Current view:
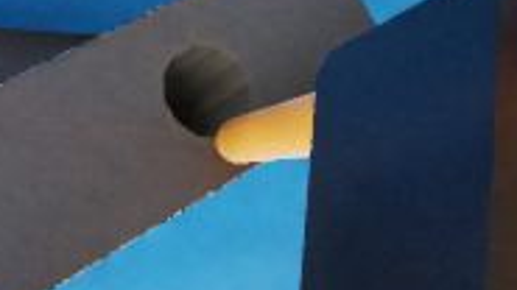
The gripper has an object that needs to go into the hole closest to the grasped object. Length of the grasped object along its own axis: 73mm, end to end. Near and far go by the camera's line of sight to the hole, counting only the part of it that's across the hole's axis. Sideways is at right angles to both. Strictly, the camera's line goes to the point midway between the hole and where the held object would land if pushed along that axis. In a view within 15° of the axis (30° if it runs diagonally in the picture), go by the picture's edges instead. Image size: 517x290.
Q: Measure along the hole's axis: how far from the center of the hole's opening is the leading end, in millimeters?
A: 1 mm
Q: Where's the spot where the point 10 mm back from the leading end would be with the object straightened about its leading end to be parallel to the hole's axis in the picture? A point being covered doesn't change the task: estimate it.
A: (287, 109)
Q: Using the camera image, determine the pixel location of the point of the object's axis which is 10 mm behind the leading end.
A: (289, 129)
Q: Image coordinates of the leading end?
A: (232, 141)
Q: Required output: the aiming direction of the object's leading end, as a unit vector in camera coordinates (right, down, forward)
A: [-0.56, 0.15, 0.81]
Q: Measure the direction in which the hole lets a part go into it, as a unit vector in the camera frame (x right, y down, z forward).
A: [-0.55, 0.32, 0.77]
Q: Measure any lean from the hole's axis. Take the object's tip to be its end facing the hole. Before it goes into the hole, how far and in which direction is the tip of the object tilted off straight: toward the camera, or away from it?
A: 5° away from the camera
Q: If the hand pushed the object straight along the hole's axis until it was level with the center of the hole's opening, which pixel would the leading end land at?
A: (227, 144)
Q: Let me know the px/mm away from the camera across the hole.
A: 9.3
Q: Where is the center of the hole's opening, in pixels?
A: (207, 91)
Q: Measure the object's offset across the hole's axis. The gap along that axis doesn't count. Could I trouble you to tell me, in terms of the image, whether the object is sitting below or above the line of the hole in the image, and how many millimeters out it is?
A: Below, 5 mm
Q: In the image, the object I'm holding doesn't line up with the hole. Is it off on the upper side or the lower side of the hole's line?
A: lower
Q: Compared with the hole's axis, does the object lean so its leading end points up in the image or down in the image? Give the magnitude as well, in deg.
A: 9° up
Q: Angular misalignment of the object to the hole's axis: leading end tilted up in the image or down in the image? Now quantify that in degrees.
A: 9° up
